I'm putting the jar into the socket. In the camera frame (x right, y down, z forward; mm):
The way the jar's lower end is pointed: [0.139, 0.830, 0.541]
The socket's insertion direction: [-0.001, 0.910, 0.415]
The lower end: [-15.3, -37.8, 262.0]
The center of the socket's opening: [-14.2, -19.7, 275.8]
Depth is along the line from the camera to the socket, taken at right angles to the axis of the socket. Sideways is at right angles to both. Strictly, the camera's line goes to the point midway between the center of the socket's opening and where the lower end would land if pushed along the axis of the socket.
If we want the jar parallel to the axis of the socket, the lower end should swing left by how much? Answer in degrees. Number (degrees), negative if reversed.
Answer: 8.5

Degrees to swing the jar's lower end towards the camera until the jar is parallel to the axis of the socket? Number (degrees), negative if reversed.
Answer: 8.1

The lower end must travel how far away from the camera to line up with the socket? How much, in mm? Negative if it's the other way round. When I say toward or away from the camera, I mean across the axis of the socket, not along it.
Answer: 4.9

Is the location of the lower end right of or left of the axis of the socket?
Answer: left
